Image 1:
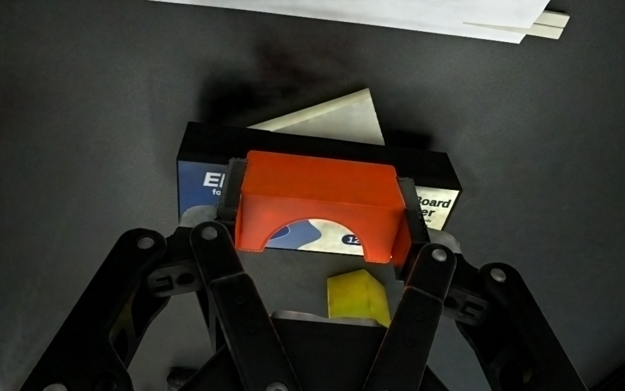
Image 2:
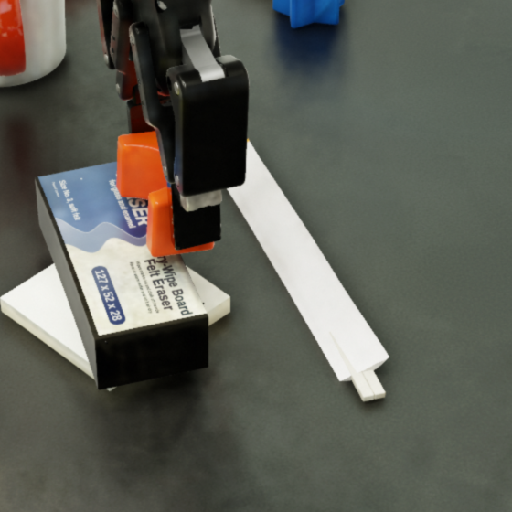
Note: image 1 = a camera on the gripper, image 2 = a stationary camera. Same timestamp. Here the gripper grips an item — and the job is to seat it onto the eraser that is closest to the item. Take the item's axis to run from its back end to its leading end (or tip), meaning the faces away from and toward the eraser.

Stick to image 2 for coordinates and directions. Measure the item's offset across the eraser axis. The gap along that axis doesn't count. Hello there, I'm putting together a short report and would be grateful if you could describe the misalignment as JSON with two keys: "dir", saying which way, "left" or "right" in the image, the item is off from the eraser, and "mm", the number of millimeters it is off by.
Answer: {"dir": "right", "mm": 21.8}

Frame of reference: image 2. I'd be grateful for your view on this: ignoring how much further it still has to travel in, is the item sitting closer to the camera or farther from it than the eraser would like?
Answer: farther

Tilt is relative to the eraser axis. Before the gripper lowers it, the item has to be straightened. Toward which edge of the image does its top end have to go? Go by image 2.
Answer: Left

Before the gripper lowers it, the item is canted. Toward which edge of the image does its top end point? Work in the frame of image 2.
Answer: Right

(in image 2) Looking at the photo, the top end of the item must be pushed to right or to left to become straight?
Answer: left

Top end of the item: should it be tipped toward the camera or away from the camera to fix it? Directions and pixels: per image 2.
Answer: toward

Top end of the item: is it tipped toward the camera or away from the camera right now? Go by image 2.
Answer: away

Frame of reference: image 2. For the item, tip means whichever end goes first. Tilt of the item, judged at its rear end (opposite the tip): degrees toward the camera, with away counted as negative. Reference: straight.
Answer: -3°
